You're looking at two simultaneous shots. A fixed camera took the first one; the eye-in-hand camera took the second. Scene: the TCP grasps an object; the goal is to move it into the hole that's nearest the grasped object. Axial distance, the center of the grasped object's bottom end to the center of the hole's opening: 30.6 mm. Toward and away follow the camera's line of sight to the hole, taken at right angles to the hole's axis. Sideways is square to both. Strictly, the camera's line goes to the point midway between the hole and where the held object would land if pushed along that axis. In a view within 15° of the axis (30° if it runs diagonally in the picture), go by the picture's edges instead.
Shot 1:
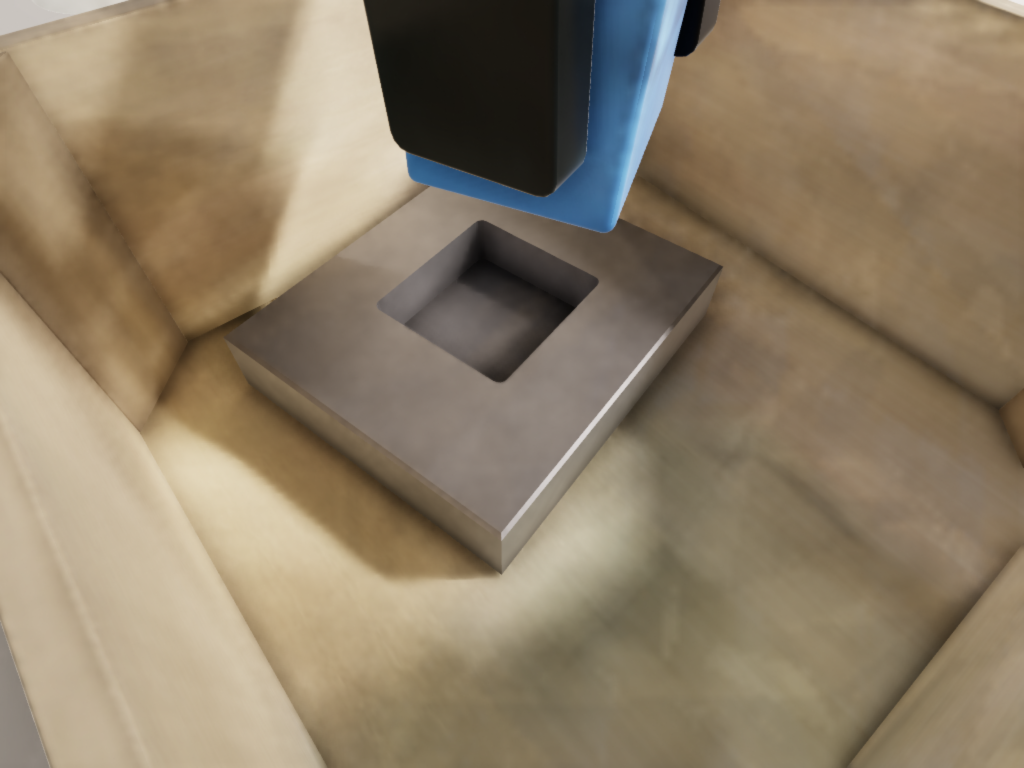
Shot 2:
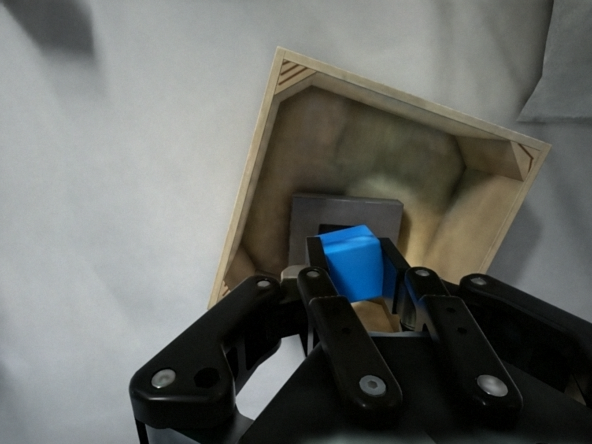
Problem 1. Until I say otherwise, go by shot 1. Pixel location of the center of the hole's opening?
[489, 292]

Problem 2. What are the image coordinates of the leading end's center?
[541, 144]

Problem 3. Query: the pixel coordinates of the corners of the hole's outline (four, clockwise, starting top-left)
[372, 305], [480, 218], [602, 280], [500, 385]

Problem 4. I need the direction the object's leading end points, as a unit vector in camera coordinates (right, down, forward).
[-0.03, 0.55, 0.83]

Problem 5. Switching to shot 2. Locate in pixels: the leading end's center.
[343, 254]

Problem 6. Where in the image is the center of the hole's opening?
[340, 246]

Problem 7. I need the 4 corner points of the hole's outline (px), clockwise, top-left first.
[319, 223], [367, 226], [361, 269], [314, 265]

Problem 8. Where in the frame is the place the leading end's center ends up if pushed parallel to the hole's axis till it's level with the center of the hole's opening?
[336, 235]

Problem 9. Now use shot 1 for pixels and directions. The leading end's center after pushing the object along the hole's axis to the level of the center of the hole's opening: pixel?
[533, 299]

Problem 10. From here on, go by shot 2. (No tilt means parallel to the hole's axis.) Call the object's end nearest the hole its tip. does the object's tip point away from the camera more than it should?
yes

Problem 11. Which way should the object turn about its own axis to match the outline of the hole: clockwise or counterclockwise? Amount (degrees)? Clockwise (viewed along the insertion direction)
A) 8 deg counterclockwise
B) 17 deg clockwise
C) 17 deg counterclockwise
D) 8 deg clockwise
B

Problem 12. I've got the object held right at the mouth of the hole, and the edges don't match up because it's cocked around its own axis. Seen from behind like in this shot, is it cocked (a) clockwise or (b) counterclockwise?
b

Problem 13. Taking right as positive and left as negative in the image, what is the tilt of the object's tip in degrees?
-2°

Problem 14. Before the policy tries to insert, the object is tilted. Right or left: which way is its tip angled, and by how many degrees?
Left, 2 degrees

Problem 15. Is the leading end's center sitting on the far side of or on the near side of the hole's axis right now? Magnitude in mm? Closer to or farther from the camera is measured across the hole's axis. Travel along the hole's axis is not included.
near side, 7.9 mm

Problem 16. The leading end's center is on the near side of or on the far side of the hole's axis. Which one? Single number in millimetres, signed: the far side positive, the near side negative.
-7.9
